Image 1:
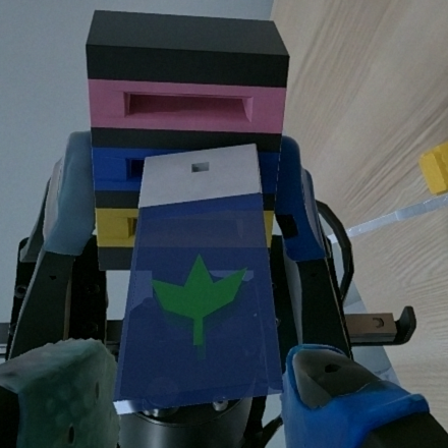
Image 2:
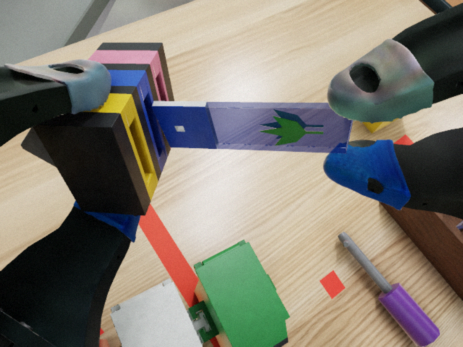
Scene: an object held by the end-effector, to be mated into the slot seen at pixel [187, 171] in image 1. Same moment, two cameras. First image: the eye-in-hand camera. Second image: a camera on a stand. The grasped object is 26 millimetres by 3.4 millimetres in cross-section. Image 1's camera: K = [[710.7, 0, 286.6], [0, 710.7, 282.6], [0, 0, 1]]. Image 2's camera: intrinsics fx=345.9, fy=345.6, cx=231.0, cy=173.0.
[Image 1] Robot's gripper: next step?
Tilt the object's back end 3° right and 3° toward the camera, pivoting on its leading end. Twist it 11° clockwise, as seen from its back end. Move the object 3.6 mm left and 4.3 mm away from the camera. Then guide it straight in.

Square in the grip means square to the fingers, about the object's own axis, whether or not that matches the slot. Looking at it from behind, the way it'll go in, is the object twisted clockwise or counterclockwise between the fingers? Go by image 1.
counterclockwise

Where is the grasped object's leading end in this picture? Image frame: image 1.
(201, 156)

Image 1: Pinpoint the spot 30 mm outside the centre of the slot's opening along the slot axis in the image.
(192, 237)

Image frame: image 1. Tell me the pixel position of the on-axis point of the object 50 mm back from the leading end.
(200, 290)

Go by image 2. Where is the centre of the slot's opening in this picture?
(154, 126)

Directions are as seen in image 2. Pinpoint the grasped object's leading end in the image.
(162, 125)

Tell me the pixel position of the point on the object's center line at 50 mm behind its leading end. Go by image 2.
(281, 128)

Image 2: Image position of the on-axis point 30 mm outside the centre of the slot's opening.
(226, 128)

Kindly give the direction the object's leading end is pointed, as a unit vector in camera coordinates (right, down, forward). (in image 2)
[-0.98, -0.05, 0.21]

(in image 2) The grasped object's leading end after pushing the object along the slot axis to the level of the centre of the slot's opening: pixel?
(159, 125)

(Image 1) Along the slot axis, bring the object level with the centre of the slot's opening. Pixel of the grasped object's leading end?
(201, 153)
